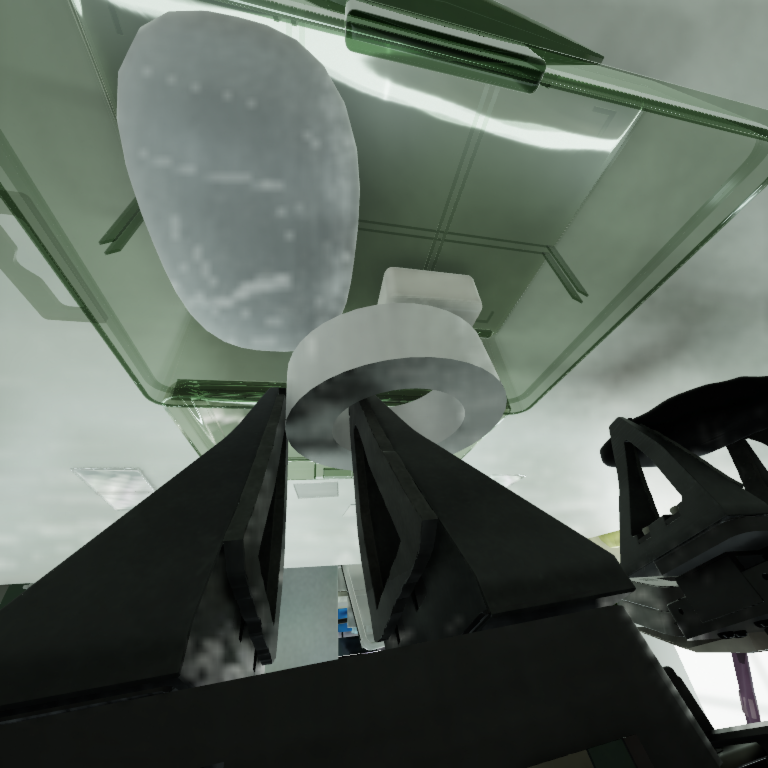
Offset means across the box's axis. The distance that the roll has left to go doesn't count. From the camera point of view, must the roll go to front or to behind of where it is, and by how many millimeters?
To front, 24 mm

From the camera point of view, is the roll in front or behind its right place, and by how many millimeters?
Behind, 24 mm

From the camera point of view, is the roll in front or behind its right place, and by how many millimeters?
Behind, 24 mm

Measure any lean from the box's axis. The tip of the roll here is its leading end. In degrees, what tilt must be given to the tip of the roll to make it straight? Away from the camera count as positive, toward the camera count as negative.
-4°

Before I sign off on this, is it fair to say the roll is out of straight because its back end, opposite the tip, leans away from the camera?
No

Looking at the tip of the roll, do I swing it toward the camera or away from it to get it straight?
Toward

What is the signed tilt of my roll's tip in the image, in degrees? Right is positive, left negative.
-4°

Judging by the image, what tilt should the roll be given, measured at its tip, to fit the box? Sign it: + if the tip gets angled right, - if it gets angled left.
4°
